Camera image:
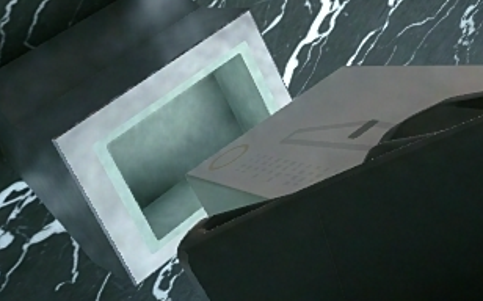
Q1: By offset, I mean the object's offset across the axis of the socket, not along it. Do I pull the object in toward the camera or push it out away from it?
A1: Push it out away from the camera, 10 mm.
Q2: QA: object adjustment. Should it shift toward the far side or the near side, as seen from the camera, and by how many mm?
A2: Far side, 10 mm
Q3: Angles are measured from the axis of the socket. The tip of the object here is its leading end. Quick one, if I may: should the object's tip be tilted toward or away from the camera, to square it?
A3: Toward
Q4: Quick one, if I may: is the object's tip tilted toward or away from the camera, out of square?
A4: Away
